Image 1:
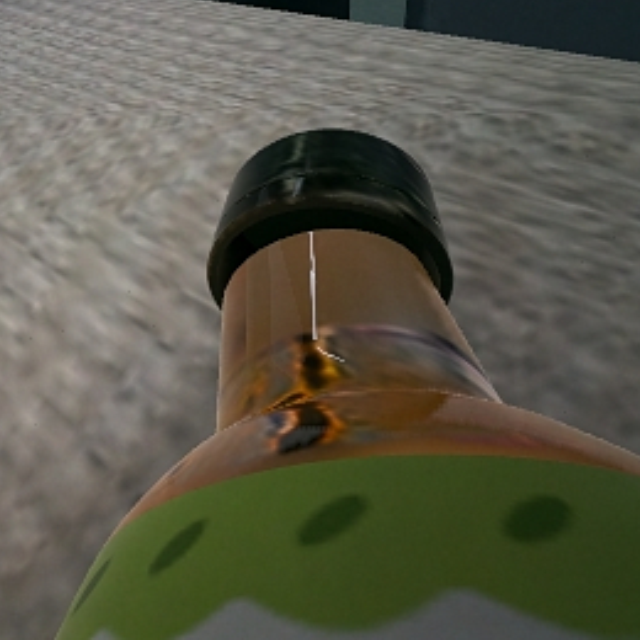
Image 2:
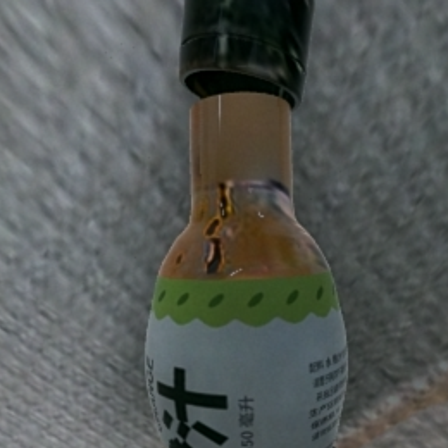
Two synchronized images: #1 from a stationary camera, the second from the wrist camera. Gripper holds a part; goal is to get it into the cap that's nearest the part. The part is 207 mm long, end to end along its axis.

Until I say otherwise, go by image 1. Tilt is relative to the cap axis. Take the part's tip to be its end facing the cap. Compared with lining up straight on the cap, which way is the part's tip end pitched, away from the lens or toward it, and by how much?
Away from the lens, 2°
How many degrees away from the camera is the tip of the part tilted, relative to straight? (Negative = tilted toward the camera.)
2°
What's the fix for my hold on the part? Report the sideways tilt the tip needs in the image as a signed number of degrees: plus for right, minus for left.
10°
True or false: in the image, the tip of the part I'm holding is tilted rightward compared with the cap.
False
